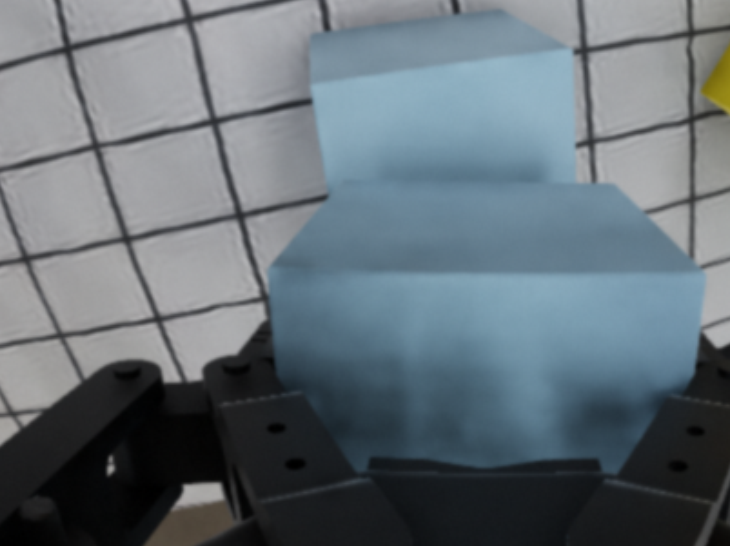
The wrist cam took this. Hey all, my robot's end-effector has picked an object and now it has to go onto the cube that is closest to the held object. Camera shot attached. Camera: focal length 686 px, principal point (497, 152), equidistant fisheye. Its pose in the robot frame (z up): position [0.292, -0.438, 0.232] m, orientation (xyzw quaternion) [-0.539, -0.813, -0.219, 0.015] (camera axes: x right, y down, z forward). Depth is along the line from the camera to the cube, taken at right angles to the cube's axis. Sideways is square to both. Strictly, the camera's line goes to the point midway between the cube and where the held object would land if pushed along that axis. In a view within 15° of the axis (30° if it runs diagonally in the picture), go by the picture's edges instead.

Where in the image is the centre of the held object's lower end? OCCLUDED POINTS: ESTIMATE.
(477, 311)
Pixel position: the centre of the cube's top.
(457, 188)
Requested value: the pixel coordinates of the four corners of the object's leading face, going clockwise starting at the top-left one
(342, 178), (616, 182), (597, 422), (352, 421)
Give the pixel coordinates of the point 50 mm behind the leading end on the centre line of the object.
(481, 407)
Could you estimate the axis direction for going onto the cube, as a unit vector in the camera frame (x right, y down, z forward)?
[-0.26, -0.34, 0.90]
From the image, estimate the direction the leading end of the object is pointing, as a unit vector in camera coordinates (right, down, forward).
[-0.04, -0.16, 0.99]
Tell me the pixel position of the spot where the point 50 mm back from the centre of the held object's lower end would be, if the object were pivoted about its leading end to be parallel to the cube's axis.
(535, 440)
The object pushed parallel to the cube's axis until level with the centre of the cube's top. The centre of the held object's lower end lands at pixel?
(458, 268)
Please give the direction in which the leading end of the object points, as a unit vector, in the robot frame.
[0.09, 0.28, -0.96]
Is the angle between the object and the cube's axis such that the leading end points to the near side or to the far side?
far side
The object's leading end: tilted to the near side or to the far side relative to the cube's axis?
far side
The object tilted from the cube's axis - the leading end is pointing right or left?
right
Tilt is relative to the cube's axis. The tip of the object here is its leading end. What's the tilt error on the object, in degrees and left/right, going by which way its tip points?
7° right
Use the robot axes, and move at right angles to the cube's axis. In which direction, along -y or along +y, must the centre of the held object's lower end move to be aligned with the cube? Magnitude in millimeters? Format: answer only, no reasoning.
-y, 10.6 mm
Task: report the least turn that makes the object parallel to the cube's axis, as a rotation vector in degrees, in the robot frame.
[-16, 5, 0]
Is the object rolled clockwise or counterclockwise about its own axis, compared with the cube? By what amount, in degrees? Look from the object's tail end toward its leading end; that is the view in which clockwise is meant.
clockwise, 7°
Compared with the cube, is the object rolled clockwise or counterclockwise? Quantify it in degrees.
clockwise, 7°
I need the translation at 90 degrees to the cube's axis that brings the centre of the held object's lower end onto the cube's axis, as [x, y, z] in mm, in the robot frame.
[-23.0, -10.6, 0.0]
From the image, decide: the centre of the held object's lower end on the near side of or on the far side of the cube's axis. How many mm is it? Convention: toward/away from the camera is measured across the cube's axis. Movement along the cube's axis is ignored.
far side, 23.5 mm
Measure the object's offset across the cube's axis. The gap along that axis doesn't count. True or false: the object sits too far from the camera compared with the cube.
True
